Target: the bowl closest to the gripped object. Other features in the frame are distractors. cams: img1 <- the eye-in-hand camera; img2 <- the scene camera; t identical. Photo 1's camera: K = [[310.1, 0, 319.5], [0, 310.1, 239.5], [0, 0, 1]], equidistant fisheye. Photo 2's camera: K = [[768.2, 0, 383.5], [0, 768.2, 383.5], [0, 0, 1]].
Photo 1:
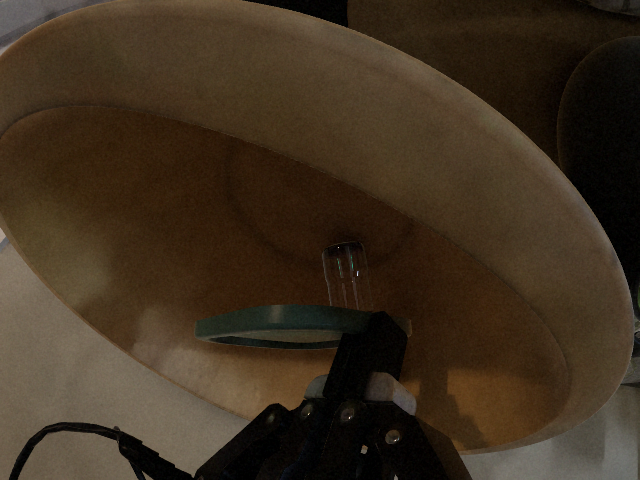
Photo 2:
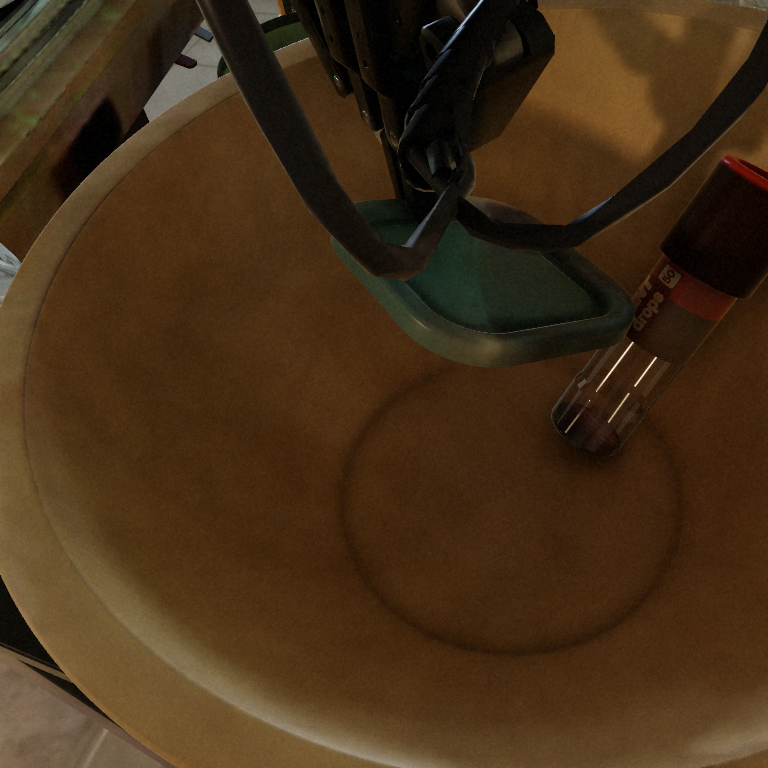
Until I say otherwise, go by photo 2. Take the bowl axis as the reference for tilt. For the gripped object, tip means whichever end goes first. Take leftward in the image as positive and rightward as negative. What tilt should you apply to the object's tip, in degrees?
-21°

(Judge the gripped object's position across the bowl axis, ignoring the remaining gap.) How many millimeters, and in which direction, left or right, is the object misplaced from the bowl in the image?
7 mm, left

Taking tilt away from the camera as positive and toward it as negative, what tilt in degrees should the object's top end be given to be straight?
-14°

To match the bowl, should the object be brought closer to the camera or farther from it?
Closer
